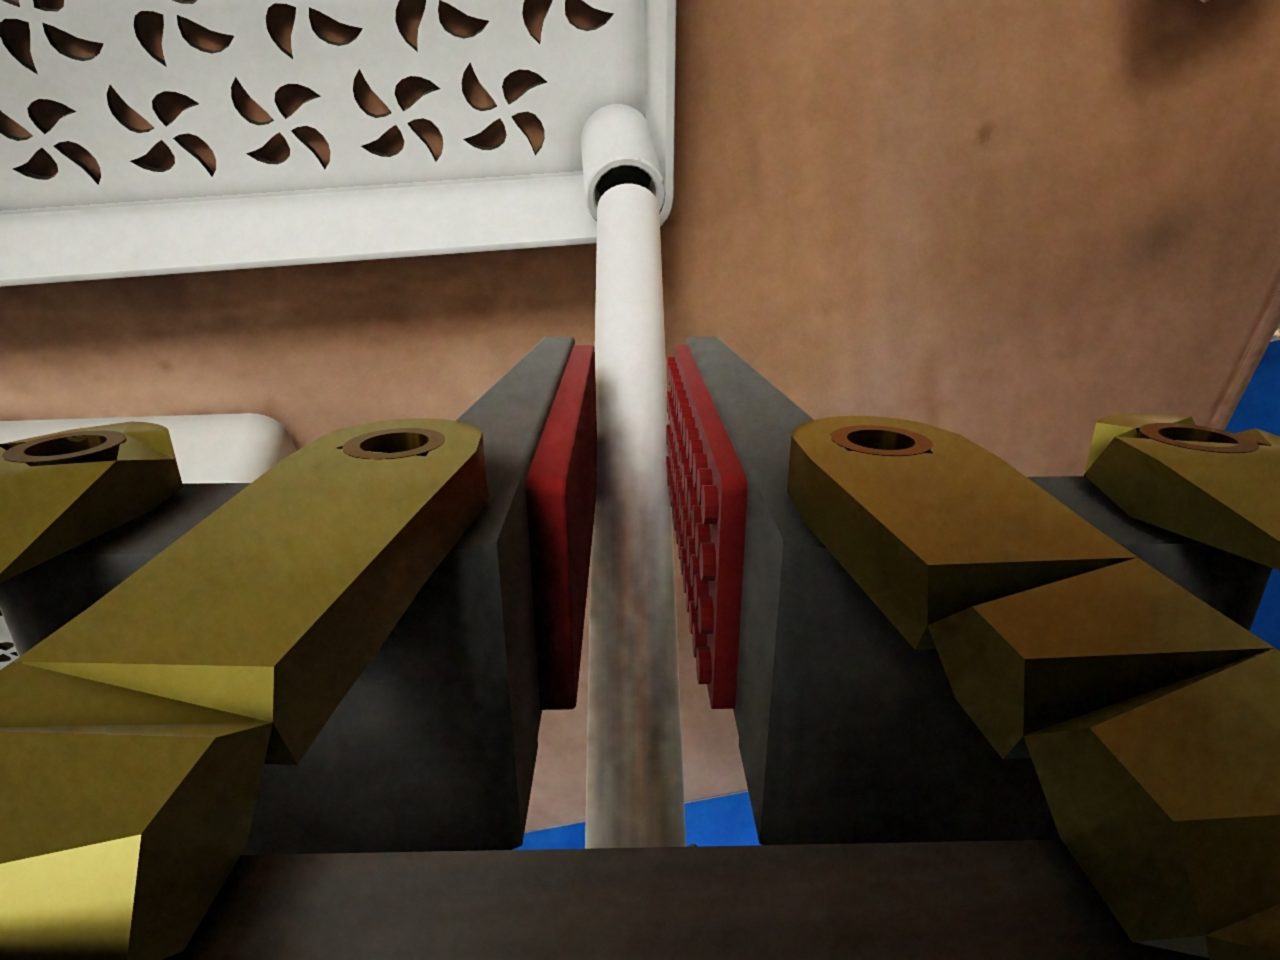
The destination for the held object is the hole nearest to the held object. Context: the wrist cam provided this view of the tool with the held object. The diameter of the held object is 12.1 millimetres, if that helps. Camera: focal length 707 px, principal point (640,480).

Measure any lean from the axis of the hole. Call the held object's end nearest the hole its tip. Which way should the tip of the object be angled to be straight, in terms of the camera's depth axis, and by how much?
Away from the camera, 11°
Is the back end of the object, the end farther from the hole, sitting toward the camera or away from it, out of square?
Away from it
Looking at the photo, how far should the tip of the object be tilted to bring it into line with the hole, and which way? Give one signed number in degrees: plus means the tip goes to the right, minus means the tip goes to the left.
-6°
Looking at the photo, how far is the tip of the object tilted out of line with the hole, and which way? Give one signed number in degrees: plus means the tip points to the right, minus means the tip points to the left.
6°
